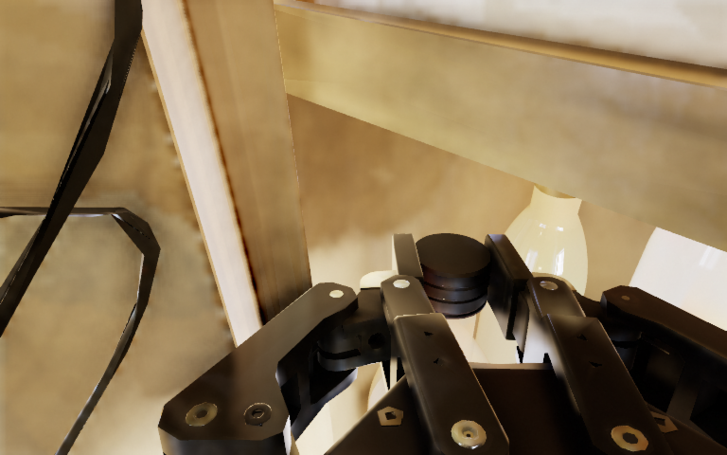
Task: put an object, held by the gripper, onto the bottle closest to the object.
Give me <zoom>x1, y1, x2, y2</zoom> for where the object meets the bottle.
<zoom>380, 220, 540, 380</zoom>
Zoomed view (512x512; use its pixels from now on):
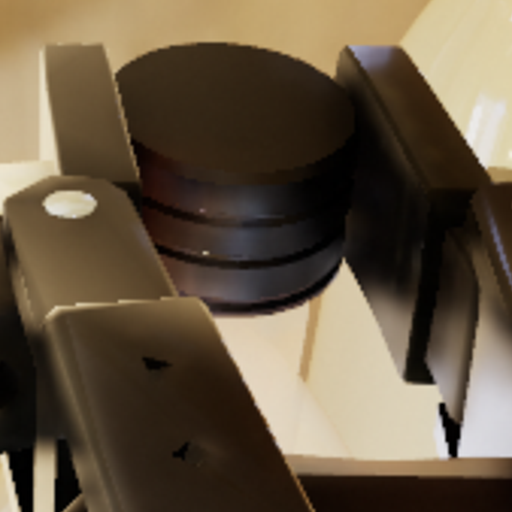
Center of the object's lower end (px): [215, 237]
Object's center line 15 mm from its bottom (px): [226, 131]
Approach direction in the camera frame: [0.03, 0.80, 0.60]
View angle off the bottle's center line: 43.3°
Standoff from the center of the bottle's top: 15.1 mm
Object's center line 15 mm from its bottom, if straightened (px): [225, 142]
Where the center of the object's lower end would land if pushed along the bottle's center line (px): [205, 322]
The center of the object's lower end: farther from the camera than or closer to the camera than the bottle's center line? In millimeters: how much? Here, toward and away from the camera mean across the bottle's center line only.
Closer, 5.0 mm
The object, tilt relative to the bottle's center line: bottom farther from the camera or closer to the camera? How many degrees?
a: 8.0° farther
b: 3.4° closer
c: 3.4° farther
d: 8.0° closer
d
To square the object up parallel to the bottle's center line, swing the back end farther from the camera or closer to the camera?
Closer
